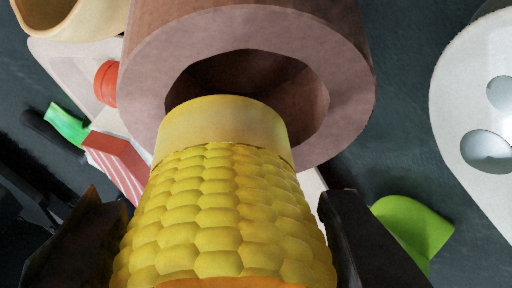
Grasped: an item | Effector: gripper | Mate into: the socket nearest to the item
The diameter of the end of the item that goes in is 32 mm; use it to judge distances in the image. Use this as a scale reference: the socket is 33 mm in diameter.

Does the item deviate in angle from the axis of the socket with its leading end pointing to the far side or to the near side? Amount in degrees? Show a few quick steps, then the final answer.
If it were straight, the item would be seen about 51° from end-on
It's seen about 52° from end-on
Its rear end leans 52 - 51 = 1° to the far side, so its leading end points to the near side
=> 1 degree to the near side
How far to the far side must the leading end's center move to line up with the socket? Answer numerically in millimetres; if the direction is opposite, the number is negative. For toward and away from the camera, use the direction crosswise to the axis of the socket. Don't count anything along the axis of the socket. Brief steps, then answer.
Leading end at (222, 135), socket at (247, 109)
Gap along the axis ≈ 3.1 mm
Pushed straight in, it lands at (222, 123)
Its miss has a component of 13.2 px to the far side
Scale that way ≈ 3.19 px/mm
Offset = 13.2 / 3.19 = 4.1 mm
=> -4.1
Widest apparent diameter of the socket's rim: 165 px
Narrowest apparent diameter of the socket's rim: 108 px
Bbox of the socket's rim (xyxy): [164, 49, 329, 157]
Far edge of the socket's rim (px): (246, 158)
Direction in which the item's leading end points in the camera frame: [-0.04, -0.80, 0.60]
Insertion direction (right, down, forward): [-0.04, -0.79, 0.61]
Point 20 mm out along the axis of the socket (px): (250, 193)
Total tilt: 1 degree
